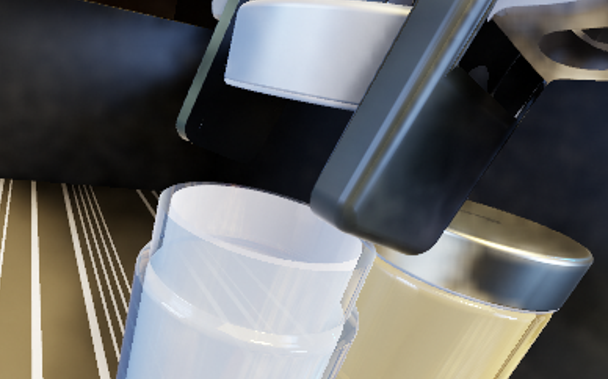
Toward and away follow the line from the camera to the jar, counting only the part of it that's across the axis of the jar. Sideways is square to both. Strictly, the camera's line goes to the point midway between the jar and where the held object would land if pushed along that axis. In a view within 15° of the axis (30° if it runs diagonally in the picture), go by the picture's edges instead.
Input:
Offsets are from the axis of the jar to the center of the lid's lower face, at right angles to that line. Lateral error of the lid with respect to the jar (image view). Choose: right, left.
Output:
Right
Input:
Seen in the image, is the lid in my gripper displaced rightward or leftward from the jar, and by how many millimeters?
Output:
Rightward, 7 mm
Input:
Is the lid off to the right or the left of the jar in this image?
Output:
The right
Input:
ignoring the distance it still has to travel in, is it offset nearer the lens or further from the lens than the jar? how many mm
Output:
further from the lens, 13 mm
